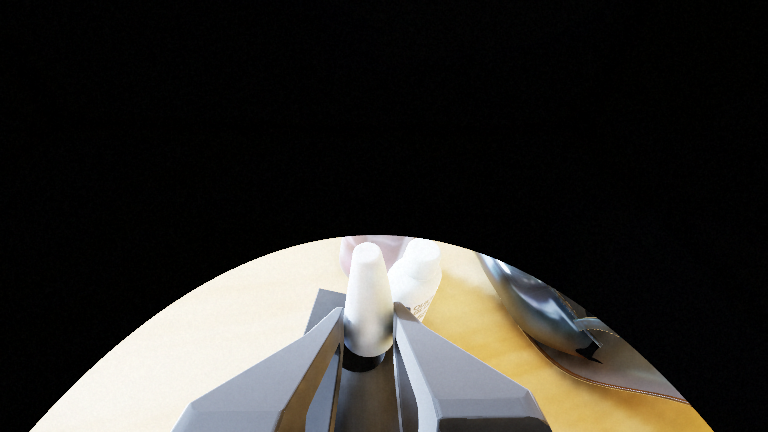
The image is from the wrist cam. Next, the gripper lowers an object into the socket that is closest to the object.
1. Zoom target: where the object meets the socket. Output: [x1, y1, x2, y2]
[250, 220, 450, 420]
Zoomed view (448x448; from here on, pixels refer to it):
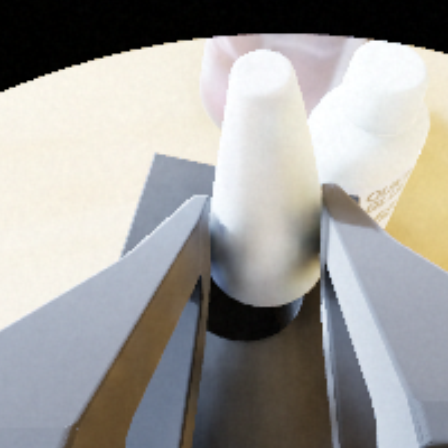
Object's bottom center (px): (266, 251)
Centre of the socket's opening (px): (242, 281)
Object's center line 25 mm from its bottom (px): (265, 186)
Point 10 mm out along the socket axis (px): (250, 254)
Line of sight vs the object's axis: 25 deg
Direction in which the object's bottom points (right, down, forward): [-0.02, 0.70, 0.71]
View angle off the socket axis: 30 deg
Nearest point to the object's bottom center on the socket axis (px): (244, 272)
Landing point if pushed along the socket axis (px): (263, 261)
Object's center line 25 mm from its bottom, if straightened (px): (290, 173)
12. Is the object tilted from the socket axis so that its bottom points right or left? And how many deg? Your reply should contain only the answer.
8 deg right
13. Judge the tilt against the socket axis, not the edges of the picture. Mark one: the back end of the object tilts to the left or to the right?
left
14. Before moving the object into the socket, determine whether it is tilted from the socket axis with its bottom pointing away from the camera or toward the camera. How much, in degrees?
8 deg away
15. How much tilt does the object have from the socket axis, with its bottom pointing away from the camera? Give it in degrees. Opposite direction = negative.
8
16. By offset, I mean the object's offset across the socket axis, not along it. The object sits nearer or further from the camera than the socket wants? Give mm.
Further, 5.5 mm.
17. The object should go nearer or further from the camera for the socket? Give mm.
Nearer, 5.5 mm.
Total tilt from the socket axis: 12 deg
